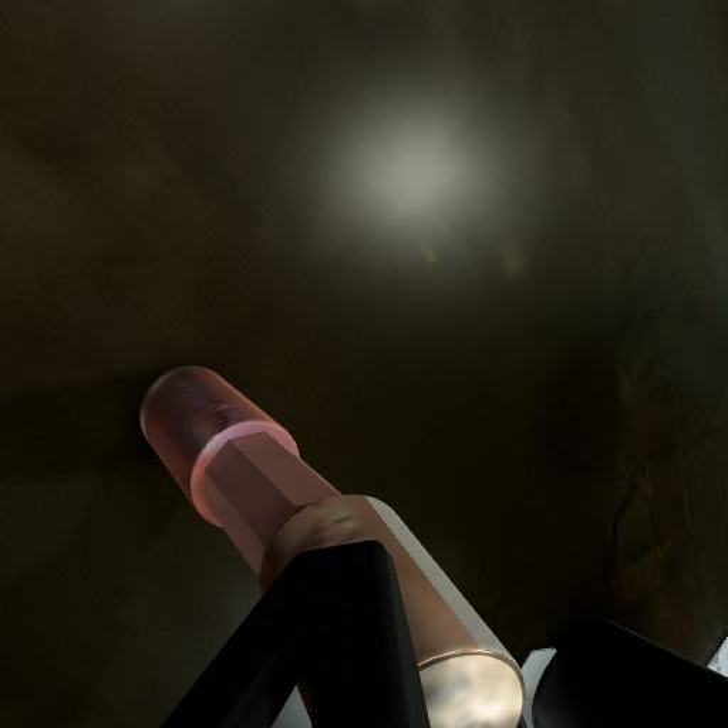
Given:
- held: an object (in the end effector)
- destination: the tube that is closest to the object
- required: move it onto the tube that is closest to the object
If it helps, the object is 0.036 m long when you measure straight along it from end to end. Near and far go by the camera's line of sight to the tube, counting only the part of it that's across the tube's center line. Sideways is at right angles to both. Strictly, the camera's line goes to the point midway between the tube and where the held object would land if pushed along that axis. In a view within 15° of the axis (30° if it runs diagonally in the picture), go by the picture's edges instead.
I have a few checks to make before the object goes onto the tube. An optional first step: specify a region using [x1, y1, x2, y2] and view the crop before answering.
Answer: [200, 440, 410, 650]
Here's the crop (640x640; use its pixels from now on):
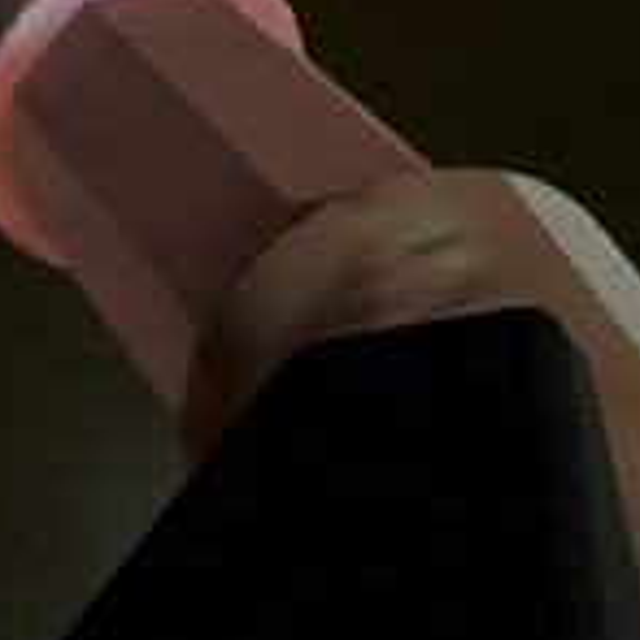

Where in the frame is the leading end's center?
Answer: (408, 370)

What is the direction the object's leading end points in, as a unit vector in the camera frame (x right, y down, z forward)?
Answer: [-0.39, -0.34, 0.86]

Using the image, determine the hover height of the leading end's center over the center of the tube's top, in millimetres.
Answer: 4.4

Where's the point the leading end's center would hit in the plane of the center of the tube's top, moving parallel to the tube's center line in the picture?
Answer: (371, 331)

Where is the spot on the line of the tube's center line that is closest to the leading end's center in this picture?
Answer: (399, 378)

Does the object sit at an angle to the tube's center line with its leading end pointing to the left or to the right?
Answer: Right

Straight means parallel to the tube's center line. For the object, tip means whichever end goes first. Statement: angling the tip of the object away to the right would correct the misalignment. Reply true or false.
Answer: false

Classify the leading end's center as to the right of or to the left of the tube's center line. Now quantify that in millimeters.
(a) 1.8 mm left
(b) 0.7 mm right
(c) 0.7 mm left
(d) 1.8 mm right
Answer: b
